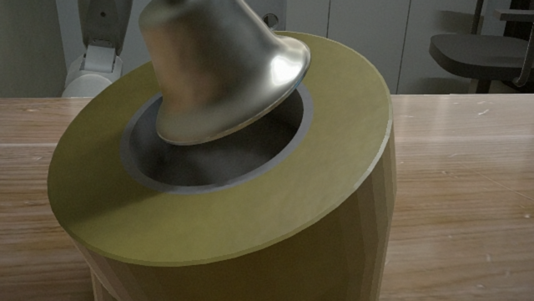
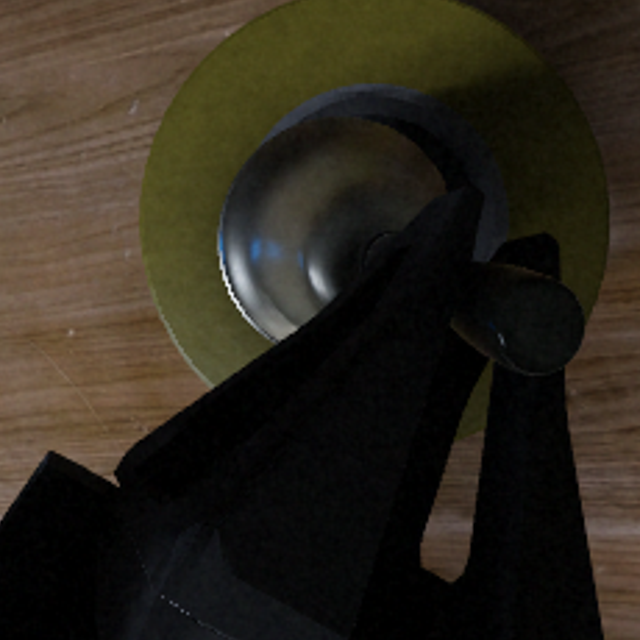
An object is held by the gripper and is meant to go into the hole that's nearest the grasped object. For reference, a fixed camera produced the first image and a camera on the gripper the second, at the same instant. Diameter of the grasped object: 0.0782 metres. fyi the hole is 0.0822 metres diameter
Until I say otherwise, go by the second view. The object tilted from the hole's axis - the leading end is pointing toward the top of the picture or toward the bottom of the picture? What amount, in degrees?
Up, 6°
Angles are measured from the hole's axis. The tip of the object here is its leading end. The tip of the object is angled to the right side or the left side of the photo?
It is angled to the left side.
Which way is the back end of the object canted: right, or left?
It's canted right.
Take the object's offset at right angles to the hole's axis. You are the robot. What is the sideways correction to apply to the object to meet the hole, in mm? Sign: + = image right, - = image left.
+10.4 mm
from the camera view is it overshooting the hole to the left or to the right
to the left
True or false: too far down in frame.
True
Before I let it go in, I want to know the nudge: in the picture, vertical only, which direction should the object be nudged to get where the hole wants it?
Up
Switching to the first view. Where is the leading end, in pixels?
(232, 90)
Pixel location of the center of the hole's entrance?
(215, 121)
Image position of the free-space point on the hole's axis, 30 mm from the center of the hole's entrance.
(196, 66)
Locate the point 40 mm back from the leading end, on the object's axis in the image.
(188, 12)
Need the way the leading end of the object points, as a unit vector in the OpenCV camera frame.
[0.42, 0.75, 0.51]
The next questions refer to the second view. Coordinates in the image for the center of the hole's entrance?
(372, 217)
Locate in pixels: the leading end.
(340, 239)
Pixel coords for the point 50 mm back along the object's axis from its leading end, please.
(384, 258)
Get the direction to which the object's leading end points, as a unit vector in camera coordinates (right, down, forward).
[-0.20, -0.07, 0.98]
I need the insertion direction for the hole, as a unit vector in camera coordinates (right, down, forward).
[0.03, 0.04, 1.00]
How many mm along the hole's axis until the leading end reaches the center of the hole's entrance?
10.2 mm
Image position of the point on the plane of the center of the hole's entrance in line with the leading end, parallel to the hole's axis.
(341, 239)
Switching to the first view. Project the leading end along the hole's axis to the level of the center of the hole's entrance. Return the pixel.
(237, 107)
